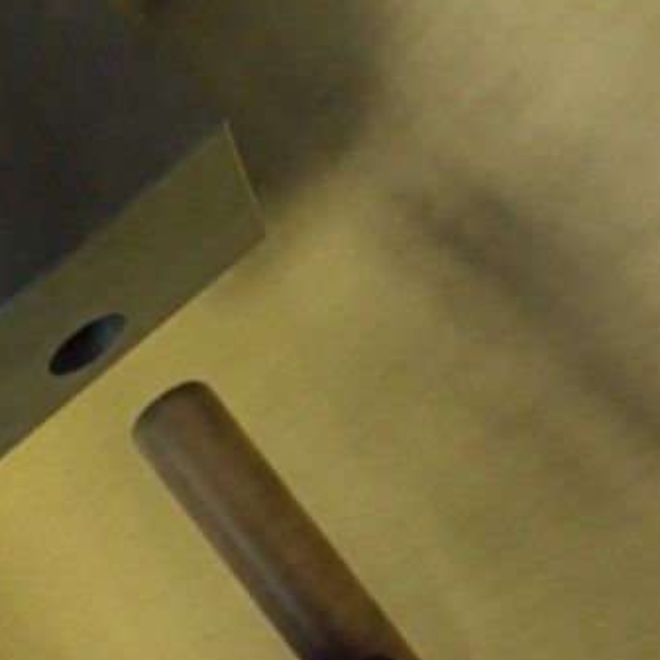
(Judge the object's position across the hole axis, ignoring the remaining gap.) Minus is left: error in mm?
3.1 mm
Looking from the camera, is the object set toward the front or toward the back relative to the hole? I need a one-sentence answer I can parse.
It is set toward the front.
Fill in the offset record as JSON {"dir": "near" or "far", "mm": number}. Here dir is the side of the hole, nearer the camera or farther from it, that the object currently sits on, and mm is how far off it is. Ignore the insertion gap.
{"dir": "near", "mm": 6.5}
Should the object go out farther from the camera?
Yes
